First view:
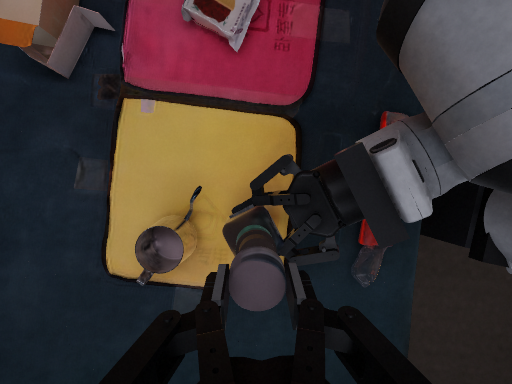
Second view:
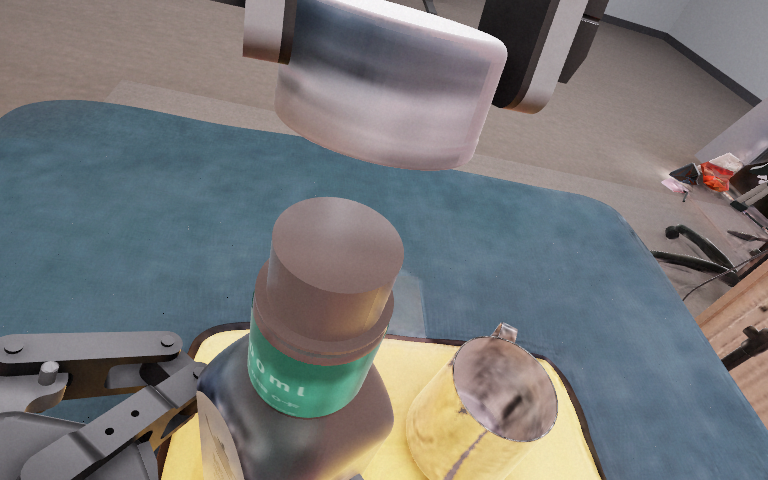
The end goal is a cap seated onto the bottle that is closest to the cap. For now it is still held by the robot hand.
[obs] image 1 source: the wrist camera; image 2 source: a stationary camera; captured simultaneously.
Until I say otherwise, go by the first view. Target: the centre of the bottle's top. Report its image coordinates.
(257, 256)
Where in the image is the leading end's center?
(257, 270)
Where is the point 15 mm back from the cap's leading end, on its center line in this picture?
(257, 282)
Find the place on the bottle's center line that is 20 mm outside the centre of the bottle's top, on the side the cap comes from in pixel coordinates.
(258, 264)
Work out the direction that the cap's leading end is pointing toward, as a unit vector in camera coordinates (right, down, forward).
[-0.02, -0.23, 0.97]
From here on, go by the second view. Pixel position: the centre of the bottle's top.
(340, 239)
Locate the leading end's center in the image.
(375, 126)
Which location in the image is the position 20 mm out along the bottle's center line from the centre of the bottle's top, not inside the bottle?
(358, 172)
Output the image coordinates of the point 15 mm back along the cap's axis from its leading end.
(395, 46)
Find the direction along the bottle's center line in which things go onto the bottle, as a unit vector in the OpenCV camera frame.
[-0.26, 0.70, 0.67]
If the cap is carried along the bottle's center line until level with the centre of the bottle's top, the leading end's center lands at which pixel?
(345, 234)
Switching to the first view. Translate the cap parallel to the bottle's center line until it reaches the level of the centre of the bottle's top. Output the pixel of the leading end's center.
(255, 259)
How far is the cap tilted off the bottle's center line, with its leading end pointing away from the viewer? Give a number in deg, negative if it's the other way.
-11.2
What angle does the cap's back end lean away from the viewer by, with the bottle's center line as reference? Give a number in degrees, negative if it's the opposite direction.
11.2
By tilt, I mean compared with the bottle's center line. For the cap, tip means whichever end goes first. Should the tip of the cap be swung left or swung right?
It should be swung left.
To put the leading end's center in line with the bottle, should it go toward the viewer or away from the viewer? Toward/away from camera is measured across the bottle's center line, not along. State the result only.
Toward
